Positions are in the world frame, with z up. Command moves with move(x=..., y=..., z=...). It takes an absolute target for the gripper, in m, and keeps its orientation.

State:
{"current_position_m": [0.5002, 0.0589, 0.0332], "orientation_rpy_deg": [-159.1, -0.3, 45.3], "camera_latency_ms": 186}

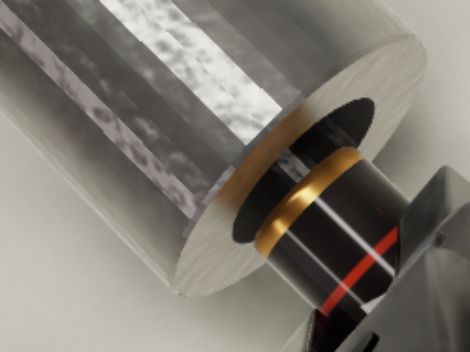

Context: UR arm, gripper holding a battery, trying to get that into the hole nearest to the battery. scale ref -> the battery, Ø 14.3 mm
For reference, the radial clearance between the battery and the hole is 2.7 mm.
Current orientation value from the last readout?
[-159.1, -0.3, 45.3]
